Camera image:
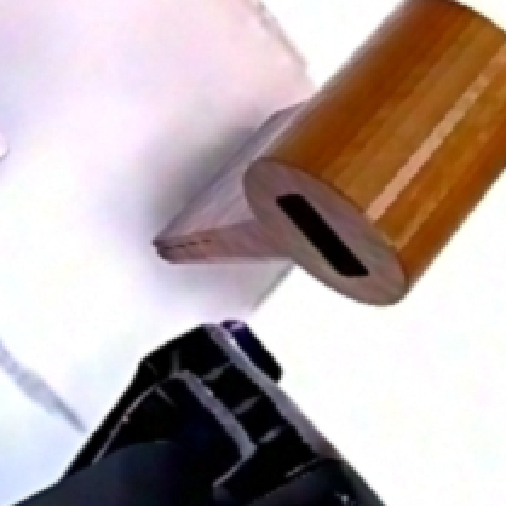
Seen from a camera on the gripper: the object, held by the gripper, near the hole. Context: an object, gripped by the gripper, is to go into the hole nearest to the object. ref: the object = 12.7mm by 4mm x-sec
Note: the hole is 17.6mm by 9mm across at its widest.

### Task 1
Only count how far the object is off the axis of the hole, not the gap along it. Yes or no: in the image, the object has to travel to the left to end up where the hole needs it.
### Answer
Yes
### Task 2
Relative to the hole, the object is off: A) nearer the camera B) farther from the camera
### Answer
B
